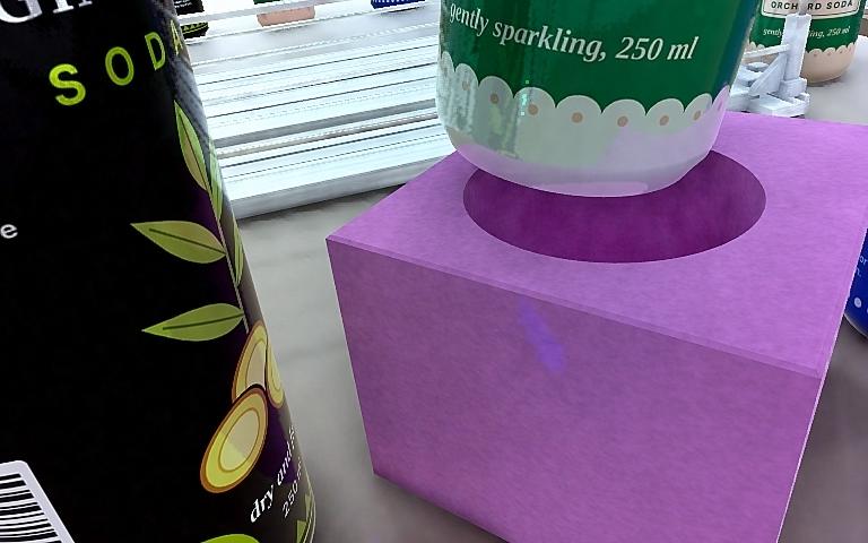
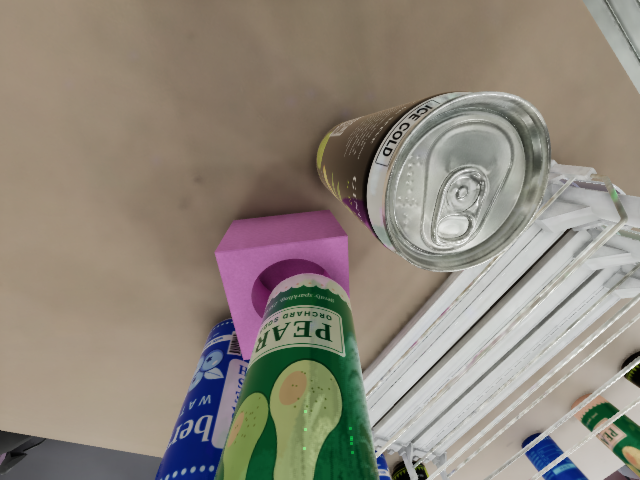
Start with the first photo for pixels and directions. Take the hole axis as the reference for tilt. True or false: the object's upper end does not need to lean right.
true
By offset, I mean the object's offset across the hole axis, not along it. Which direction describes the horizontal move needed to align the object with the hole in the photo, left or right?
Right
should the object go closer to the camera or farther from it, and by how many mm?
closer to the camera, 6.0 mm
